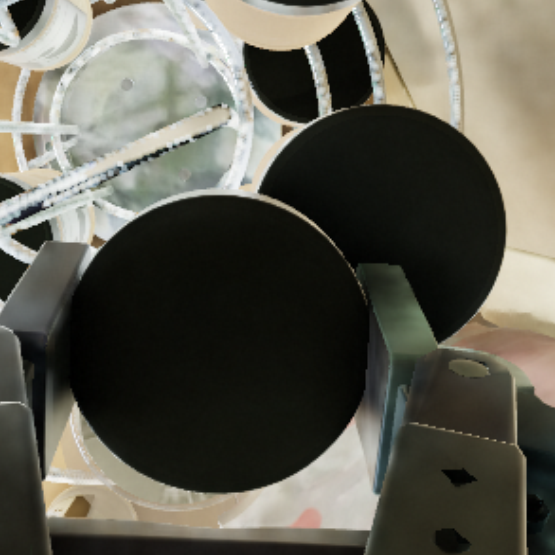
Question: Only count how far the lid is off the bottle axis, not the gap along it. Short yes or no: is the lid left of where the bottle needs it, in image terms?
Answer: No
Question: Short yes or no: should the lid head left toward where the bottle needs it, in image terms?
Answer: Yes
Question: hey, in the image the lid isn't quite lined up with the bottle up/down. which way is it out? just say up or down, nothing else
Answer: up
